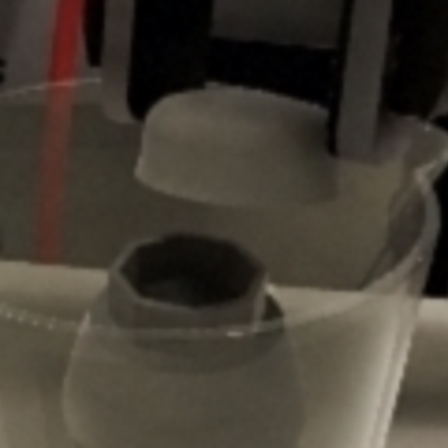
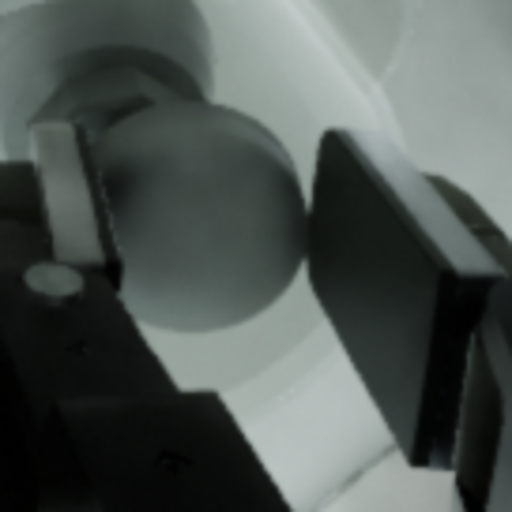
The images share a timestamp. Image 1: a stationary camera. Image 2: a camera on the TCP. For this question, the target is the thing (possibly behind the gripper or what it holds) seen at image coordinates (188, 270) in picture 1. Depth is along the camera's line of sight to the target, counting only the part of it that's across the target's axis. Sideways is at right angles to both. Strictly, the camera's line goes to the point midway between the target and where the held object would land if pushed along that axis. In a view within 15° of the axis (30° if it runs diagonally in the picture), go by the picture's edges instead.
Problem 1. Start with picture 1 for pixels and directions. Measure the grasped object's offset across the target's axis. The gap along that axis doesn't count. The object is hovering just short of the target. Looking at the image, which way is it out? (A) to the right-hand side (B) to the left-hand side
A
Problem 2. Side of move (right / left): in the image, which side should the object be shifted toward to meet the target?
Left
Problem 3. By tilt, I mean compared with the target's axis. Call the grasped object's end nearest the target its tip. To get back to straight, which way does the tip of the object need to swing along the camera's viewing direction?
Away from the camera
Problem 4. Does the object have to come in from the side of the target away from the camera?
Yes
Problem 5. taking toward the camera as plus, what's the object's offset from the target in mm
-1.6 mm
